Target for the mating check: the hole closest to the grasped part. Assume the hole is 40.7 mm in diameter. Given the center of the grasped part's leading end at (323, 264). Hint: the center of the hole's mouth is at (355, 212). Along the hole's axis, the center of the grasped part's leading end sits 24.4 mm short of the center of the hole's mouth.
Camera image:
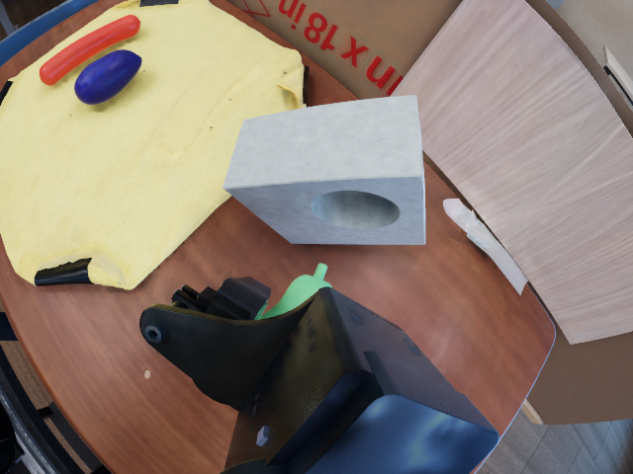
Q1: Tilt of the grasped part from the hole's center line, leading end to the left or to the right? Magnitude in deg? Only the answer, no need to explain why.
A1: 14° right

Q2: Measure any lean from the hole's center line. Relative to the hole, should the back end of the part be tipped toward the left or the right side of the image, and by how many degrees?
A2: Toward the right side, 14 degrees

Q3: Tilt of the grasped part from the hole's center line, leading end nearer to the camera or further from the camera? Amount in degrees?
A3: 6° nearer

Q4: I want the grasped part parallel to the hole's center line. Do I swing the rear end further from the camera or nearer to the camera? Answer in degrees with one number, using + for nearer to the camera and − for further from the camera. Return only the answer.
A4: +6

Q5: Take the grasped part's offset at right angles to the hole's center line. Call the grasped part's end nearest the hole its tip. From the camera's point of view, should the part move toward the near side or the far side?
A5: Toward the near side.

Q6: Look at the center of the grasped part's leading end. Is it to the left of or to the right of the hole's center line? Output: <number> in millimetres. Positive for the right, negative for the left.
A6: -11.4

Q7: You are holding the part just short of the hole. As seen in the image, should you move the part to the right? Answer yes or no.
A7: Yes
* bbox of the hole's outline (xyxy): [311, 190, 400, 229]
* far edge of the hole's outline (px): (351, 228)
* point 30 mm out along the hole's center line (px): (348, 277)
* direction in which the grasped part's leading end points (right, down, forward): [0.37, -0.91, 0.20]
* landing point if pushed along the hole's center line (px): (329, 213)
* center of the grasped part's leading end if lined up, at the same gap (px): (350, 264)
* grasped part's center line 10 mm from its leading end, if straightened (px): (320, 286)
